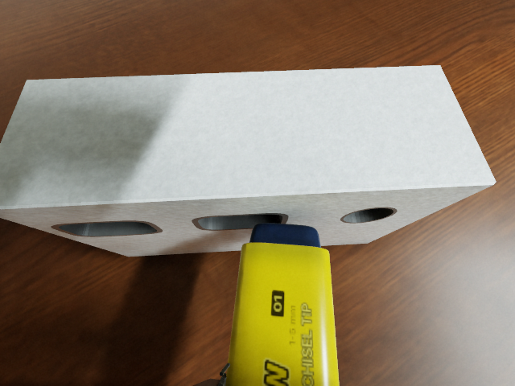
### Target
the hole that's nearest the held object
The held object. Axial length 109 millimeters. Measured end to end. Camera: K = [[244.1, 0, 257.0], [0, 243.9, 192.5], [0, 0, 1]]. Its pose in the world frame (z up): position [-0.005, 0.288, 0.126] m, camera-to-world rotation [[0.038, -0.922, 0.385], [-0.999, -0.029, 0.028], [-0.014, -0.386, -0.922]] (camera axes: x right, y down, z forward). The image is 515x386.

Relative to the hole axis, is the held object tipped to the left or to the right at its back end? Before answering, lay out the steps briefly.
Leading end at (284, 228)
30 mm back along its center line: (281, 347)
If it were straight, that would be at (296, 346)
The difference has a component of 16.3 px to the left
At about 4.15 px/mm, that's 16.3 / 4.15 = 3.9 mm
Its back end leans asin(3.9 / 30) = 7° that way, so its leading end points to the right
Final answer: Left

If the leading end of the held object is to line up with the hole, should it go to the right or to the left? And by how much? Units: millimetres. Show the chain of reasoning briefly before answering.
Leading end at (284, 228), hole at (241, 222)
Gap along the axis ≈ 3.4 mm
Pushed straight in, it lands at (283, 217)
Its miss has a component of 42.6 px to the right
Scale that way ≈ 3.25 px/mm
Offset = 42.6 / 3.25 = 13.1 mm
Final answer: Left, 13.1 mm

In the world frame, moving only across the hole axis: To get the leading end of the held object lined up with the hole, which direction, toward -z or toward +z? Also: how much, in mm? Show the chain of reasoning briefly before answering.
Move to the right ≈ -13.1 mm, along [0.09, -1.00, 0.02]
Move away from the viewer ≈ 2.5 mm, along [0.00, -0.02, -1.00]
z: -13.1 × 0.02 + 2.5 × -1.0 = -2.8 mm
Final answer: -z, 2.8 mm

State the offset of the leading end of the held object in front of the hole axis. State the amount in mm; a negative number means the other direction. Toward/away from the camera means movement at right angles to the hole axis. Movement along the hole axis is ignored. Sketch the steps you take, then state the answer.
Leading end at (284, 228), hole at (241, 222)
Gap along the axis ≈ 3.4 mm
Pushed straight in, it lands at (283, 217)
Its miss has a component of 2.3 px toward the viewer
Scale that way ≈ 0.92 px/mm
Offset = 2.3 / 0.92 = 2.5 mm
Final answer: 2.5

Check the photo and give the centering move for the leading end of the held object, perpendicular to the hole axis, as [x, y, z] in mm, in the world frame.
[-1.2, 13.0, -2.8]

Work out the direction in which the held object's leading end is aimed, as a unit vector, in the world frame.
[0.99, -0.04, -0.16]

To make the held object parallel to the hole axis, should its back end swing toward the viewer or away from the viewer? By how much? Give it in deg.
Away, 9°

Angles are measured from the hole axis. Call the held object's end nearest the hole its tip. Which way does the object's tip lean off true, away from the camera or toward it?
Away

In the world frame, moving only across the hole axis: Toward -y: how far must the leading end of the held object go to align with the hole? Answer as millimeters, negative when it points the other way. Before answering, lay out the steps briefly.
Move to the right ≈ -13.1 mm, along [0.09, -1.00, 0.02]
Move away from the viewer ≈ 2.5 mm, along [0.00, -0.02, -1.00]
y: -13.1 × -1.0 + 2.5 × -0.02 = 13.0 mm
Final answer: -13.0

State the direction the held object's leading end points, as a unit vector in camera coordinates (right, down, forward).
[0.08, -0.85, 0.52]

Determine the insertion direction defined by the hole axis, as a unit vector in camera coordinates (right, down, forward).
[-0.06, -0.92, 0.39]

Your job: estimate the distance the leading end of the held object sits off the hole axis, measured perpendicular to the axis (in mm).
13.3 mm

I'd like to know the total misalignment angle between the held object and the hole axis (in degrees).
12°
